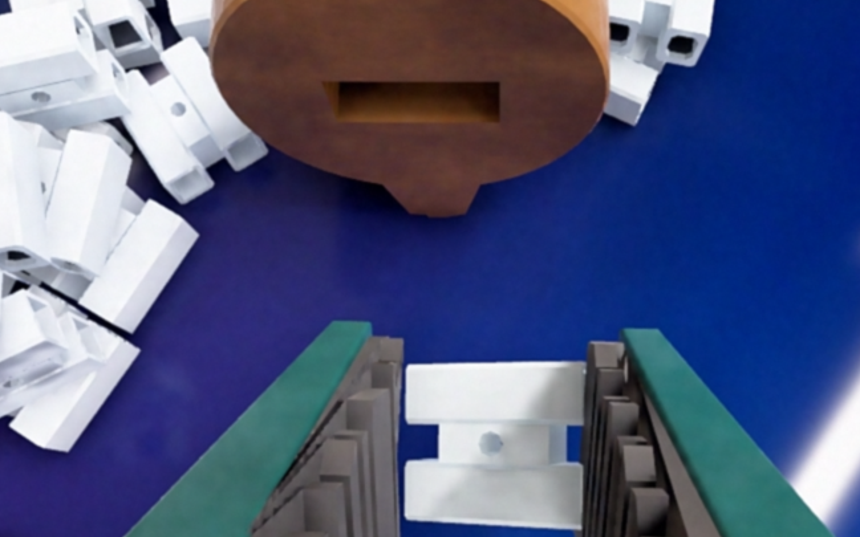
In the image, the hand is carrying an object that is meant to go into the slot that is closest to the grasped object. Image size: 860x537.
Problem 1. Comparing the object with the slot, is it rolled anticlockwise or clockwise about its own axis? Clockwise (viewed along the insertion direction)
Anticlockwise

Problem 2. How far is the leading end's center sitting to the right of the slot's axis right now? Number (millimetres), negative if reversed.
10.7

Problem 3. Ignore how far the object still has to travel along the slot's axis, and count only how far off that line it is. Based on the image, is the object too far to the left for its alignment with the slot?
No

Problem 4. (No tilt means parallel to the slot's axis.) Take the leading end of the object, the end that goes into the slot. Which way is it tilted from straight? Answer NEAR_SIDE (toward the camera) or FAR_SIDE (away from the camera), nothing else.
NEAR_SIDE

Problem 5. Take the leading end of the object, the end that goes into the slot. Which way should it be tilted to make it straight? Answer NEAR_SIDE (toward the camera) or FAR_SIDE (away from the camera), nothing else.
FAR_SIDE

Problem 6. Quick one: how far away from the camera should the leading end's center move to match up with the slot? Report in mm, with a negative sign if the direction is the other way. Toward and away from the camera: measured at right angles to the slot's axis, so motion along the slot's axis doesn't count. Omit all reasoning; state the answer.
6.0

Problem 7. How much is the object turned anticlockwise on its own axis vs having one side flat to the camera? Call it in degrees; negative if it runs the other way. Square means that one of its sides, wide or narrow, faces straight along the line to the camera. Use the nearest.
19

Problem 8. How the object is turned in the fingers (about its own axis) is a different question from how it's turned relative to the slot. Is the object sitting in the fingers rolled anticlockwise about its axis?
Yes
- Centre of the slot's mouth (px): [414, 103]
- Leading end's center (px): [502, 365]
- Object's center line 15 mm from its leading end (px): [501, 499]
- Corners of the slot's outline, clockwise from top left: [321, 81], [499, 81], [499, 122], [337, 122]
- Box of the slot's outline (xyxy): [321, 81, 499, 122]
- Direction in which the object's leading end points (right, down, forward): [0.01, -1.00, 0.00]
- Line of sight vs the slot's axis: 59°
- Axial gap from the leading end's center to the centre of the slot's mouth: 34.7 mm
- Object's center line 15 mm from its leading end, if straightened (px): [501, 500]
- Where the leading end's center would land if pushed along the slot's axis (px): [503, 78]
